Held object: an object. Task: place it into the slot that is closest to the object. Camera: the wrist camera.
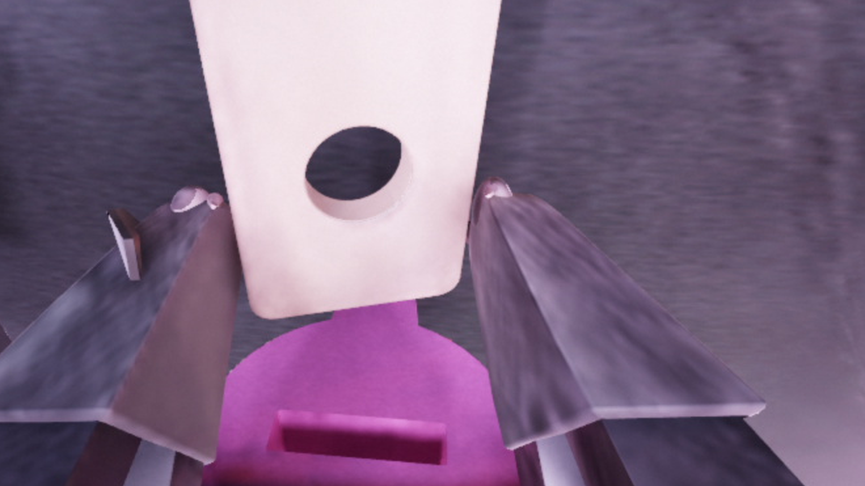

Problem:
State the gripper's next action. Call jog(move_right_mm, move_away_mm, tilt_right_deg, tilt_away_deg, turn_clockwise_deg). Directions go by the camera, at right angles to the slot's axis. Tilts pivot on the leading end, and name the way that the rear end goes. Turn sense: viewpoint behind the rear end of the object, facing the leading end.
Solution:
jog(-0.4, -1.0, 0, 0, 18)

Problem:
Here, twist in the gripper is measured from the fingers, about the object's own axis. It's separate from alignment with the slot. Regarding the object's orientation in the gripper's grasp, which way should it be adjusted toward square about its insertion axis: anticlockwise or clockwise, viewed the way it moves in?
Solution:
Clockwise

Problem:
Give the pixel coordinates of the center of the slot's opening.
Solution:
[358, 436]

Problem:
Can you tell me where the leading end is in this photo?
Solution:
[357, 295]

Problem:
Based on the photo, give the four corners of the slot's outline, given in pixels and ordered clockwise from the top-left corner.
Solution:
[277, 409], [446, 423], [447, 465], [265, 450]

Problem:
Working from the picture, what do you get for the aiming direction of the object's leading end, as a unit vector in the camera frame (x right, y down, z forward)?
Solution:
[-0.02, 0.77, 0.64]

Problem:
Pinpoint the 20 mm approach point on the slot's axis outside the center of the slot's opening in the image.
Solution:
[356, 366]

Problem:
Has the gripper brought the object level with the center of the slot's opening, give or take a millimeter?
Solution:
no

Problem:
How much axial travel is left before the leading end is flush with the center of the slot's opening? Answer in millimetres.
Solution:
34.6 mm

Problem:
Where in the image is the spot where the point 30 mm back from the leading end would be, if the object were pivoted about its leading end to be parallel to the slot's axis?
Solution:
[351, 92]

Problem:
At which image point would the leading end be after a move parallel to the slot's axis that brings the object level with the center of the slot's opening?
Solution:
[360, 431]
